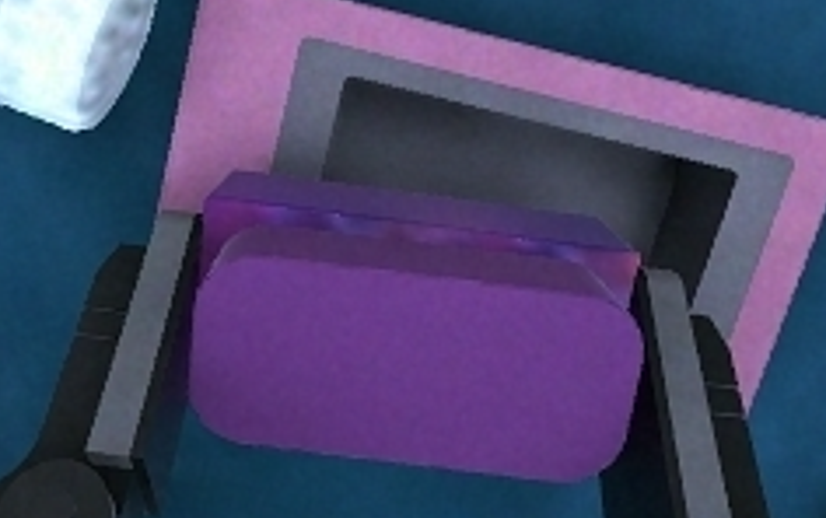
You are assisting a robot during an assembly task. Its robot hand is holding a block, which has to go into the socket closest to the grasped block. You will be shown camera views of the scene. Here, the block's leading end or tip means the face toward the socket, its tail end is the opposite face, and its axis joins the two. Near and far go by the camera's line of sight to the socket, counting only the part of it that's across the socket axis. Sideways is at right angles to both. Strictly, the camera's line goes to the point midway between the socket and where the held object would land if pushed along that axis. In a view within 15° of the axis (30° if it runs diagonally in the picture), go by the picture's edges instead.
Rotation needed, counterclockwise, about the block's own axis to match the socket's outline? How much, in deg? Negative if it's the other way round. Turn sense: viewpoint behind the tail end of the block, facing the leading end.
-6
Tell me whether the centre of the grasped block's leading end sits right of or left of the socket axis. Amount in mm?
20.7 mm left
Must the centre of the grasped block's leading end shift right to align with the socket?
Yes
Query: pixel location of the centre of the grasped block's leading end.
[401, 279]
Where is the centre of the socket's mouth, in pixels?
[513, 227]
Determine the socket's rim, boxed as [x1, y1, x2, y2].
[295, 74, 739, 369]
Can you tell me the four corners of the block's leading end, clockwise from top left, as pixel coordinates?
[230, 167], [600, 215], [565, 386], [212, 340]
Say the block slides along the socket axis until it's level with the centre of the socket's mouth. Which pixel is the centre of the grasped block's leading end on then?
[400, 274]
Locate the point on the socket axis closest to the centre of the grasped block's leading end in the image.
[516, 231]
